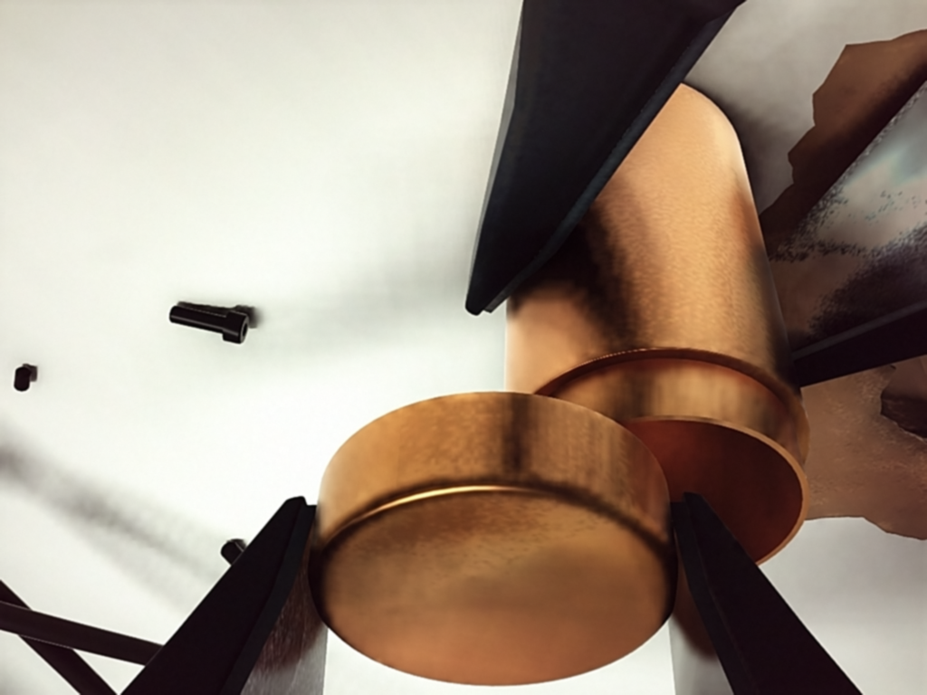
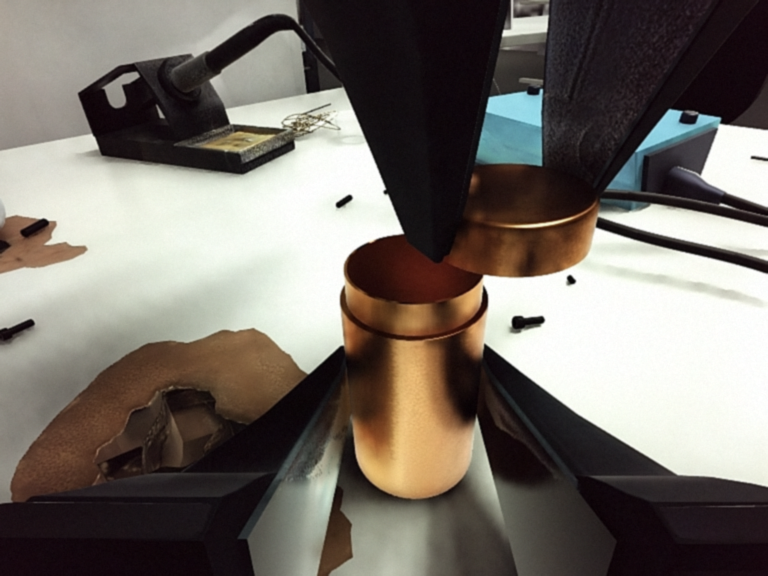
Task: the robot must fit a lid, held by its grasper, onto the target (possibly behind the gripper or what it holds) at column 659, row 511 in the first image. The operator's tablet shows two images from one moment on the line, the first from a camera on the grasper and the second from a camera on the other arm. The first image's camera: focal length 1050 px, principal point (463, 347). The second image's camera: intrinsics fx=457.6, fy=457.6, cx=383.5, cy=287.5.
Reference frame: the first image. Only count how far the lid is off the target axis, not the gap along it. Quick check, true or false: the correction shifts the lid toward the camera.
False
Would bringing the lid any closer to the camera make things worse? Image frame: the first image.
Yes
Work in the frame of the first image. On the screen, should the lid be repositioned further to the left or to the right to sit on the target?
It should be repositioned further to the right.
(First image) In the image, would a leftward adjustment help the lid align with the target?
No
